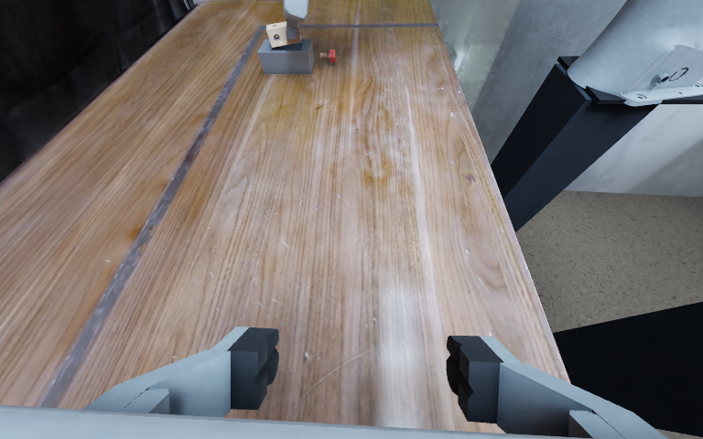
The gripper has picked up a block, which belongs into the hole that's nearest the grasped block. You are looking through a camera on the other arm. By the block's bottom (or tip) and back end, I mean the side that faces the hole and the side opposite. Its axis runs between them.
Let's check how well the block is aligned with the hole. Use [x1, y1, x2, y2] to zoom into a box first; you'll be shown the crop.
[230, 0, 330, 100]
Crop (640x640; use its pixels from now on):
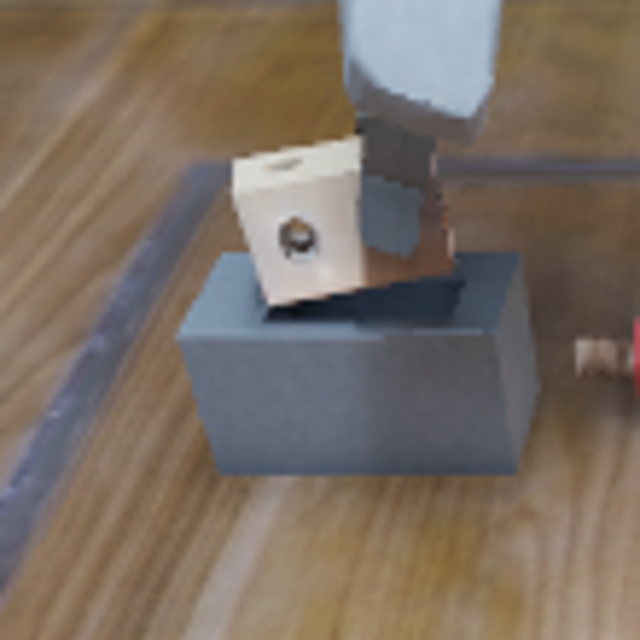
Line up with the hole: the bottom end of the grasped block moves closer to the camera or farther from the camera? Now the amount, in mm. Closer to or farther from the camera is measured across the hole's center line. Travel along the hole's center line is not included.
Unclear from this view: probably between 1.0 mm closer and 17.0 mm farther. I'd look again from closer, or from another side.
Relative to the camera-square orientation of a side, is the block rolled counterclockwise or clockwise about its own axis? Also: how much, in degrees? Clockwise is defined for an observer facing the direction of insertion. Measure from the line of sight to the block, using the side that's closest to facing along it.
5° clockwise
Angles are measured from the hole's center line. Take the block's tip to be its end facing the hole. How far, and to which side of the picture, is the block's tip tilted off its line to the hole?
4° to the right
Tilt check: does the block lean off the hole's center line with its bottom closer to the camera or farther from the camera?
closer
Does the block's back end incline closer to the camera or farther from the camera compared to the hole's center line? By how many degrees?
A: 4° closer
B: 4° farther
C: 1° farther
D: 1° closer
B
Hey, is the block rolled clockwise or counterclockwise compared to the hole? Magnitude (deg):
13° counterclockwise
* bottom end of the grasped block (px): (361, 272)
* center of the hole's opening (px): (365, 299)
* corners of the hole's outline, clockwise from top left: (283, 279), (465, 278), (450, 320), (262, 321)
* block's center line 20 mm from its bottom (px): (340, 197)
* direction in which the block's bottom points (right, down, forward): [0.10, 0.58, 0.81]
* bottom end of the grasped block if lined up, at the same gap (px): (359, 270)
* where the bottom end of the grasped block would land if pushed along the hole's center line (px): (367, 302)
